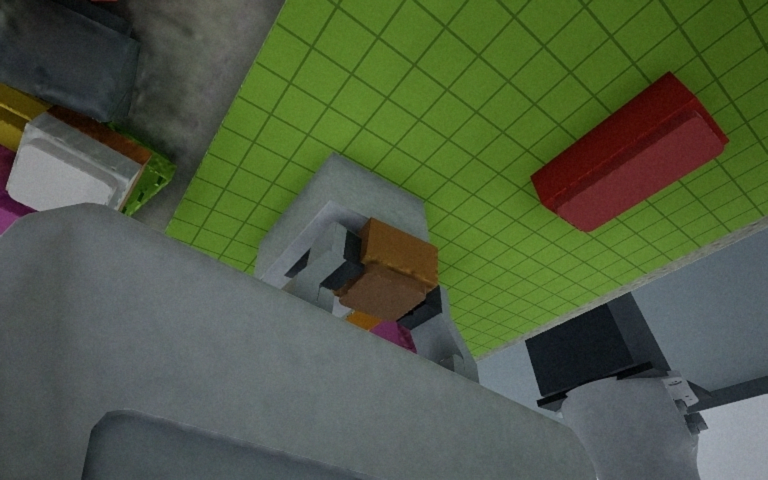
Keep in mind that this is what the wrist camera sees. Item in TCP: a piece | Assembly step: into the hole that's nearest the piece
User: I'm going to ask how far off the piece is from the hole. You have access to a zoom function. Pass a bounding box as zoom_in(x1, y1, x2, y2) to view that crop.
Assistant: zoom_in(180, 110, 550, 480)
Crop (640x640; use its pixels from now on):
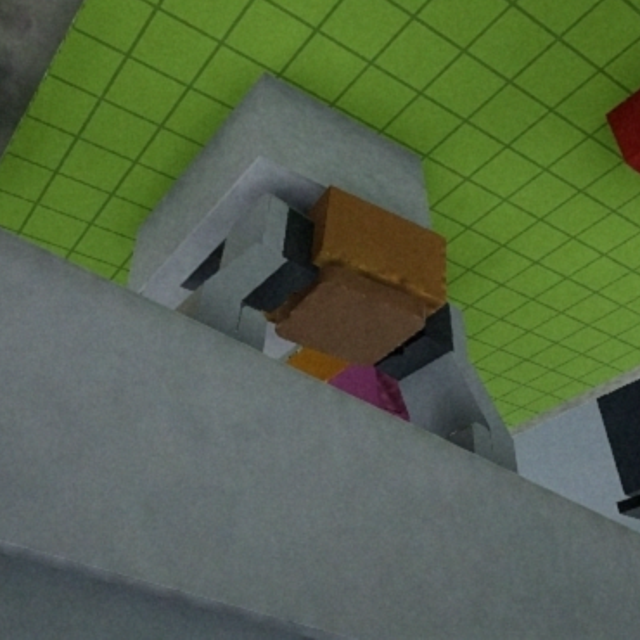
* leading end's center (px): [356, 246]
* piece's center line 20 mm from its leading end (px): [349, 314]
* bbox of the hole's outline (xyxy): [179, 218, 354, 323]
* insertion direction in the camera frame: [-0.05, -0.76, 0.64]
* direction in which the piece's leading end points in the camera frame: [0.08, -0.76, 0.65]
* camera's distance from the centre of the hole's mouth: 18.8 cm
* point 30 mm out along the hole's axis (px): [262, 378]
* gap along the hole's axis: 4 mm
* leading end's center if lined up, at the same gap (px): [265, 288]
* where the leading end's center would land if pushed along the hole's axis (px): [355, 233]
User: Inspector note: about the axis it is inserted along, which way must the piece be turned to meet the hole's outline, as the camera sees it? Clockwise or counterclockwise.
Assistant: clockwise
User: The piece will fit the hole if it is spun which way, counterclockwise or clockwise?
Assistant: clockwise
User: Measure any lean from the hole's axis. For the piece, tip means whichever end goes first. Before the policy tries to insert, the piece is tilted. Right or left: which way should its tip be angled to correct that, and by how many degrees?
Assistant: Left, 7 degrees
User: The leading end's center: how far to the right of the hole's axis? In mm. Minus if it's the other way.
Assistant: 23
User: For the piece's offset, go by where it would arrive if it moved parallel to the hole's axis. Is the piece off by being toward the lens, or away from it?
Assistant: Toward the lens, 17 mm.
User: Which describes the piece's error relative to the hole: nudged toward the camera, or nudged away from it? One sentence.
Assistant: It's nudged toward the camera.
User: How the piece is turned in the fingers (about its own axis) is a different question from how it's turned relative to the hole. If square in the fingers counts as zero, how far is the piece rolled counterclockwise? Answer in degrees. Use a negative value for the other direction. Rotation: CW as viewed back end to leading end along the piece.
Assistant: 10
